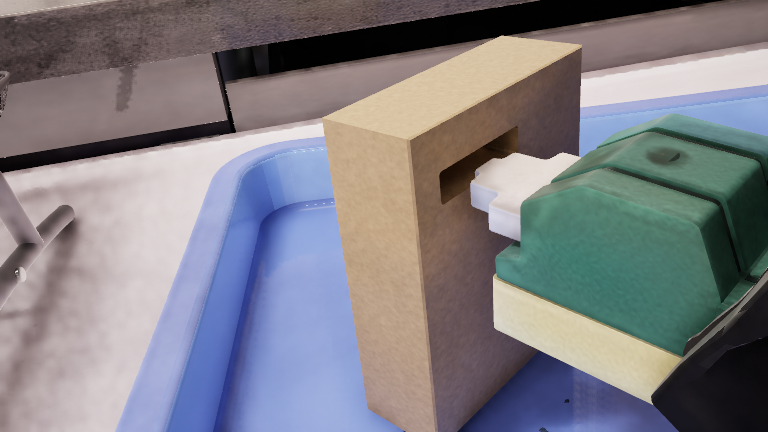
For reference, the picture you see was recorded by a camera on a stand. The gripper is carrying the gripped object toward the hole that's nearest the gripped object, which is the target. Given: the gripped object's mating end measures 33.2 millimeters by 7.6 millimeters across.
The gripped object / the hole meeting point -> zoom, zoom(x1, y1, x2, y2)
zoom(348, 0, 768, 420)
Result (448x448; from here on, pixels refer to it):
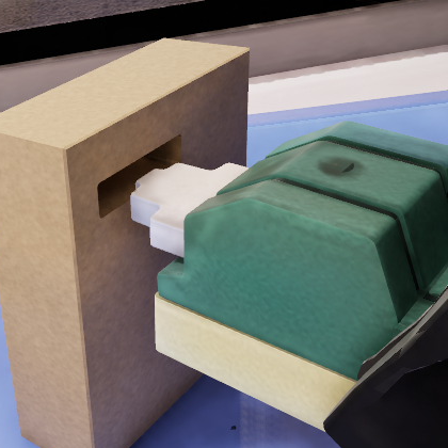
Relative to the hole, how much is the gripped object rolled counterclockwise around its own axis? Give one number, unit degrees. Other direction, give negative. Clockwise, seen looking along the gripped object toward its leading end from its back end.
1
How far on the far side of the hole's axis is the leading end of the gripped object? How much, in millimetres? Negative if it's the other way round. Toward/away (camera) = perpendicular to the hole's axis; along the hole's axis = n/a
0.7
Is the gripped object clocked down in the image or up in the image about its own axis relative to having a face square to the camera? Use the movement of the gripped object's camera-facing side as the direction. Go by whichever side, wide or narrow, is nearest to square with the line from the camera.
Down
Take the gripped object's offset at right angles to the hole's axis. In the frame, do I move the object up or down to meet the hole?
up
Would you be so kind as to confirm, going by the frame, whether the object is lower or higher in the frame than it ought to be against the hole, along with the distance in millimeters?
Lower, 2.9 mm
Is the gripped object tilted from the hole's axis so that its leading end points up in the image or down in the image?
Up
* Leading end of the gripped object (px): (144, 187)
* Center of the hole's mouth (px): (142, 174)
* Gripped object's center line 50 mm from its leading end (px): (341, 250)
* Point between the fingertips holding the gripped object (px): (398, 376)
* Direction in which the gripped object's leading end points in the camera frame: [-0.72, -0.30, 0.62]
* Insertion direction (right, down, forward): [-0.73, -0.26, 0.63]
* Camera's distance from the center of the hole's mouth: 19.0 cm
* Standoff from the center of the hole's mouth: 1.3 mm
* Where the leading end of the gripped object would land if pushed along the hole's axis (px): (140, 186)
